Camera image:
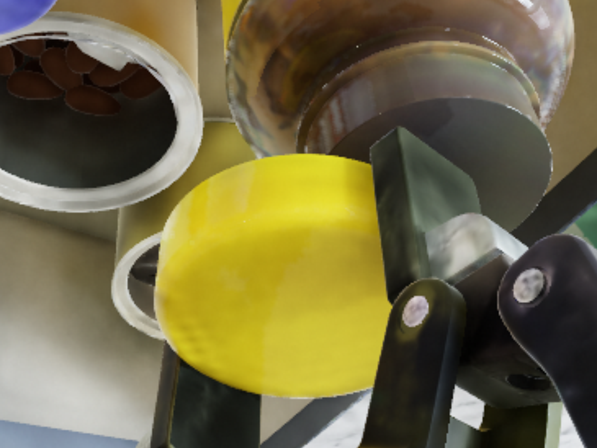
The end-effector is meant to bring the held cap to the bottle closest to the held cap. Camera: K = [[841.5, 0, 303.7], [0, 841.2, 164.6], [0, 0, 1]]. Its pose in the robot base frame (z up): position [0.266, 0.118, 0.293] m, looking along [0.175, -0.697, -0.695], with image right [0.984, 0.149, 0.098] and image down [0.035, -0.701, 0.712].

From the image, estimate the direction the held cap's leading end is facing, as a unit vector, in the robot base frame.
[0.09, -0.02, -1.00]
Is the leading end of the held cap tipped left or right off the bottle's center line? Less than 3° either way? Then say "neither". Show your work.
Leading end at (303, 258)
10 mm back along its center line: (304, 299)
If it were straight, that would be at (308, 300)
The difference has a component of 4.2 px left
At about 5.27 px/mm, that's 4.2 / 5.27 = 0.8 mm
Its rear end leans asin(0.8 / 10) = 5° that way, so its leading end points right
So: Right
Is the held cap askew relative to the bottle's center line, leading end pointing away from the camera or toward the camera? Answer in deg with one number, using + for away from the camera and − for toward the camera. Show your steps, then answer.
Leading end at (303, 258)
10 mm back along its center line: (304, 299)
If it were straight, that would be at (308, 300)
The difference has a component of 1.6 px toward the camera
At about 3.11 px/mm, that's 1.6 / 3.11 = 0.5 mm
Its rear end leans asin(0.5 / 10) = 3° that way, so its leading end points away from the camera
So: +3
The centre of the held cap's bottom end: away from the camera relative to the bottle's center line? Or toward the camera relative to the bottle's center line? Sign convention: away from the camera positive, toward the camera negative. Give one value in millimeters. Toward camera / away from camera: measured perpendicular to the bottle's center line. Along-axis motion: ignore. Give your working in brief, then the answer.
Leading end at (303, 258), bottle at (433, 190)
Gap along the axis ≈ 10.4 mm
Pushed straight on, it lands at (298, 219)
Its miss has a component of 1.9 px away from the camera
Scale that way ≈ 3.19 px/mm
Offset = 1.9 / 3.19 = 0.6 mm
So: +0.6
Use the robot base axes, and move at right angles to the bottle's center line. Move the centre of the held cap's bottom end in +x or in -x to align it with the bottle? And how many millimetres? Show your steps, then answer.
Move right ≈ 28.2 mm, along [0.95, 0.33, 0.00]
Move away from the camera ≈ -0.6 mm, along [0.33, -0.95, 0.00]
x: 28.2 × 0.95 + -0.6 × 0.33 = 26.6 mm
So: +x, 26.6 mm
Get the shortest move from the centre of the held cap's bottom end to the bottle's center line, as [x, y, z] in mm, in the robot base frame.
[26.4, 9.8, 0.0]
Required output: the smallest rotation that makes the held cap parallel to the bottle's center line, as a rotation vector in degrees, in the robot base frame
[1, 5, 0]
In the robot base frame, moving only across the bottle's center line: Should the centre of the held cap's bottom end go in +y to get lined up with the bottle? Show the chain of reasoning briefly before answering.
Move right ≈ 28.2 mm, along [0.95, 0.33, 0.00]
Move away from the camera ≈ -0.6 mm, along [0.33, -0.95, 0.00]
y: 28.2 × 0.33 + -0.6 × -0.95 = 9.9 mm
So: Yes
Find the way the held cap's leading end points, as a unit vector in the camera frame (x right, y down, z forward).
[-0.01, -0.69, 0.72]
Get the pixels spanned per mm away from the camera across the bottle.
3.2
